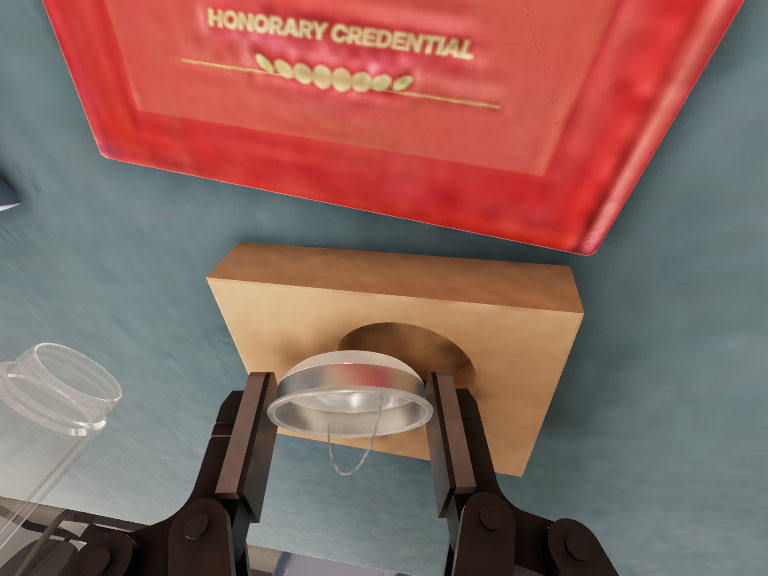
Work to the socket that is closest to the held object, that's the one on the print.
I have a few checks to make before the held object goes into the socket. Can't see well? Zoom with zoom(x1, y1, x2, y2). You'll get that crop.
zoom(150, 216, 510, 576)
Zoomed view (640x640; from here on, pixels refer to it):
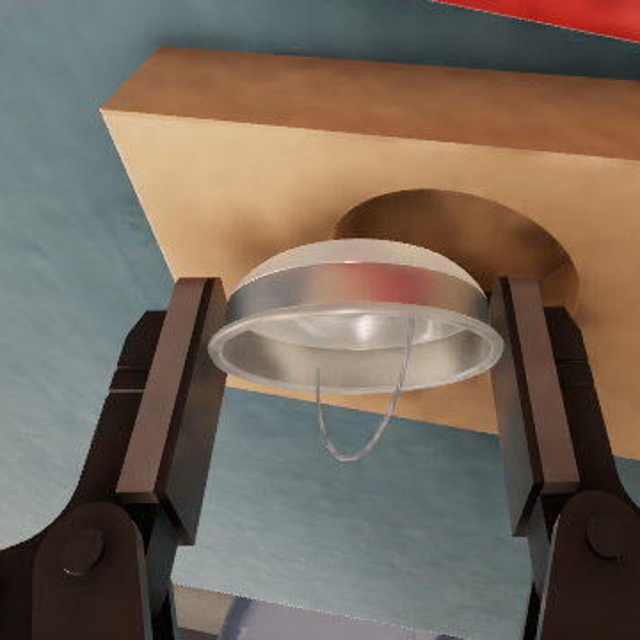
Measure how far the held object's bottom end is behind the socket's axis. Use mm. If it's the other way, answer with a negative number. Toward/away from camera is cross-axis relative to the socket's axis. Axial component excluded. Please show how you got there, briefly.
Leading end at [359, 277], socket at [449, 282]
Gap along the axis ≈ 9.1 mm
Pushed straight in, it lands at [372, 241]
Its miss has a component of 18.0 px toward the viewer
Scale that way ≈ 3.12 px/mm
Offset = 18.0 / 3.12 = 5.8 mm
Final answer: -5.8
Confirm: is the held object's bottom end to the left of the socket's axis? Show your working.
Leading end at [359, 277], socket at [449, 282]
Gap along the axis ≈ 9.1 mm
Pushed straight in, it lands at [372, 241]
Its miss has a component of 84.9 px to the left
Scale that way ≈ 4.96 px/mm
Offset = 84.9 / 4.96 = 17.1 mm
Final answer: yes
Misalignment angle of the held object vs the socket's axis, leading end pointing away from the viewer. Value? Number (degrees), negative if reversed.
-15
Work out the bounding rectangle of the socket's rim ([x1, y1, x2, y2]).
[327, 189, 580, 357]
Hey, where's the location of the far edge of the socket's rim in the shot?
[425, 349]
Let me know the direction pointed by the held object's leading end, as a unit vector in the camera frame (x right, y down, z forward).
[-0.03, -0.83, 0.56]
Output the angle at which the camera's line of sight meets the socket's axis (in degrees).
53
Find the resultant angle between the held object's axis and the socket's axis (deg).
21
